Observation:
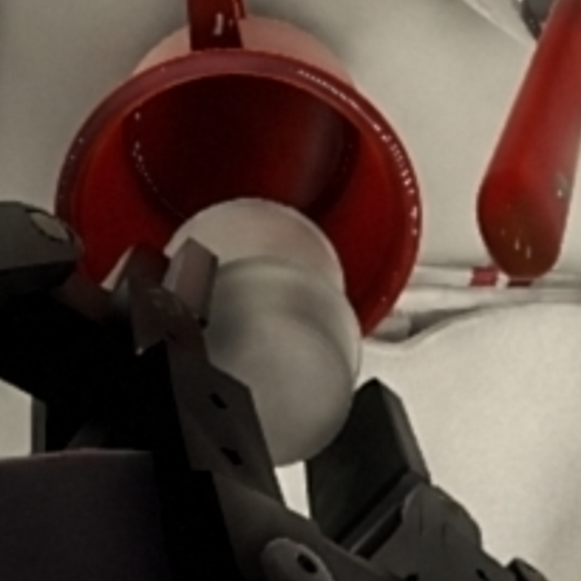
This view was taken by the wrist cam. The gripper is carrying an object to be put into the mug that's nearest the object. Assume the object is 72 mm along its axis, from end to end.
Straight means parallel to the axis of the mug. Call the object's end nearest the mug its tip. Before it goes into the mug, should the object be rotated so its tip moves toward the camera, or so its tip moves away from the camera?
It should be rotated so its tip moves toward the camera.
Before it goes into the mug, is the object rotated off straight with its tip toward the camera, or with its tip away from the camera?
It's rotated with its tip away from the camera.
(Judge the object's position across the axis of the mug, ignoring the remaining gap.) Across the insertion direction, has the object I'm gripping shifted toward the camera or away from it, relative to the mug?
It has shifted away from the camera.
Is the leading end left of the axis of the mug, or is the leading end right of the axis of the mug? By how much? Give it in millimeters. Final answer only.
3.3 mm right
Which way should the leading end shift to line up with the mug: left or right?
left
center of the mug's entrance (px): (237, 234)
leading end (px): (249, 292)
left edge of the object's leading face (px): (154, 289)
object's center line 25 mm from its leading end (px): (254, 321)
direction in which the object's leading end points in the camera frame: [-0.11, -0.18, 0.98]
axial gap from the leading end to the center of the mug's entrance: 10.3 mm
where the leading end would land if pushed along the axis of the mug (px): (249, 273)
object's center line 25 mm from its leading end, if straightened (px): (248, 345)
